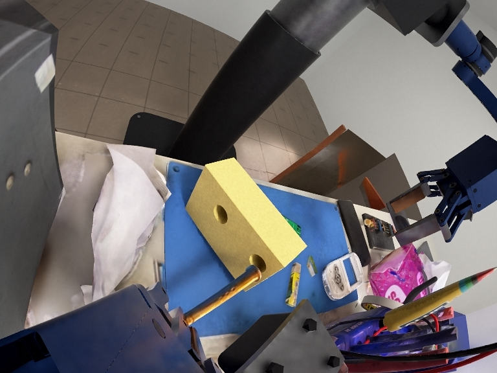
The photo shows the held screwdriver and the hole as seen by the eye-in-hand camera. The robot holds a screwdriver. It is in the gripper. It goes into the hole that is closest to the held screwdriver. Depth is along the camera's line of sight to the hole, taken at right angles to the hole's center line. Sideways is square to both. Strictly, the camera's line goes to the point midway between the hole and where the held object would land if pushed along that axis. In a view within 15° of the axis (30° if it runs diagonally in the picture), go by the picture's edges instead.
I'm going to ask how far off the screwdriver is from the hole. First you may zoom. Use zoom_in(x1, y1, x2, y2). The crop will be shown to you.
zoom_in(190, 240, 290, 340)
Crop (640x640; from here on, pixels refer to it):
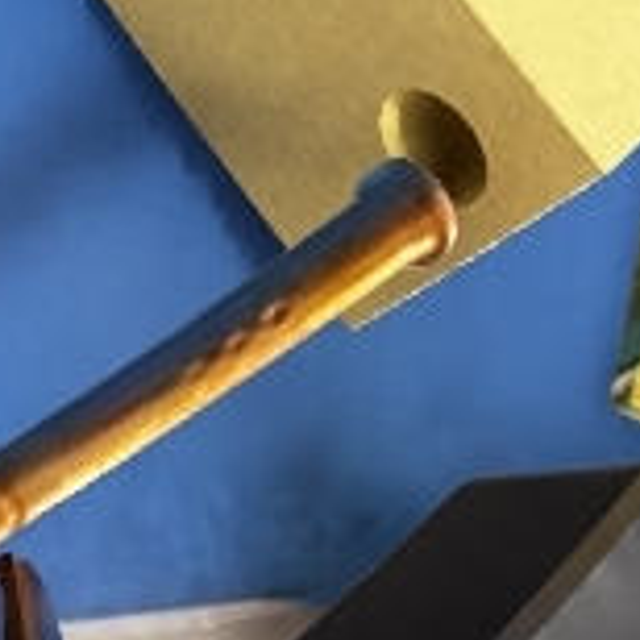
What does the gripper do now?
Tilt the screwdriver's rear end 10.6° toward the camera, pivoting on its leading end. Shift the screwdriver 5 mm up in the image and 3 mm away from the camera. Then push it straight in.
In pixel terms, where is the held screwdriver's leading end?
(428, 197)
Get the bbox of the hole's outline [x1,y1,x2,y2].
[379, 89, 488, 207]
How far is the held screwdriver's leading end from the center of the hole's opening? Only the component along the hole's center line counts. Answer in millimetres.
8 mm
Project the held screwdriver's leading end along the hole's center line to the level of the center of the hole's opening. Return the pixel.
(463, 169)
